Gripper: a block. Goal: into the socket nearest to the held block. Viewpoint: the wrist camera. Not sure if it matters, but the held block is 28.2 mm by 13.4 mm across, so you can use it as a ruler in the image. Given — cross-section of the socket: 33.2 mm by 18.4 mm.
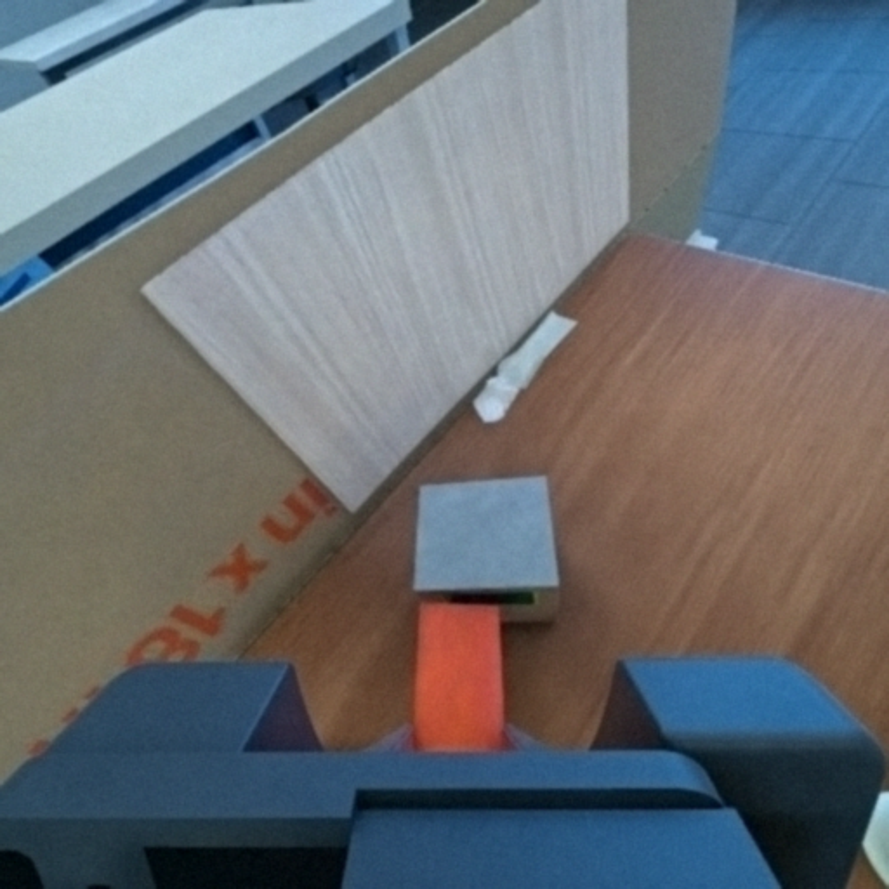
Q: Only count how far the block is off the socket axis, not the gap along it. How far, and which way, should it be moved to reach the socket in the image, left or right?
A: 11.5 mm right
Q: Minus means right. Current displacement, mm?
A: 11.5 mm
